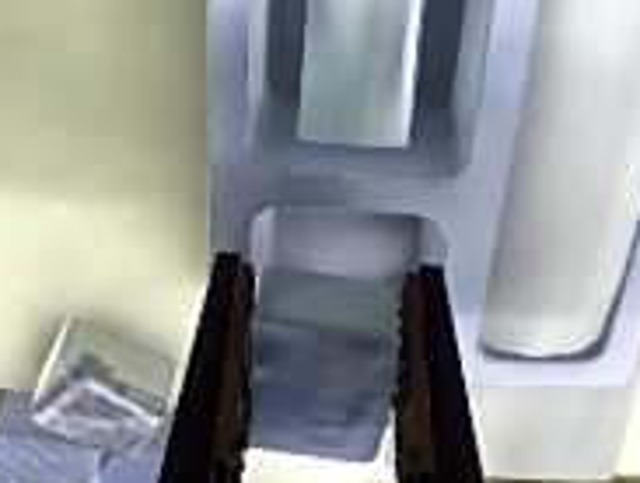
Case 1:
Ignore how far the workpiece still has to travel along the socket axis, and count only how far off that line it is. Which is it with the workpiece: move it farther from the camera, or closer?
Move it closer to the camera, 2.0 mm.
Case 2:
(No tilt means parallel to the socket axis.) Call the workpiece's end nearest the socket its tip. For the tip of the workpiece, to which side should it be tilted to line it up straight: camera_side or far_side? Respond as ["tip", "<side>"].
["tip", "camera_side"]
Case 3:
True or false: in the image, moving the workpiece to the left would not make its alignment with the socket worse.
False
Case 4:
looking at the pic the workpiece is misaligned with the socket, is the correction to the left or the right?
to the right
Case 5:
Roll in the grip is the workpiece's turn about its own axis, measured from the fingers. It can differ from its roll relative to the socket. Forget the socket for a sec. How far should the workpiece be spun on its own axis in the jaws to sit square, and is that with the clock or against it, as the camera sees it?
7 degrees against the clock
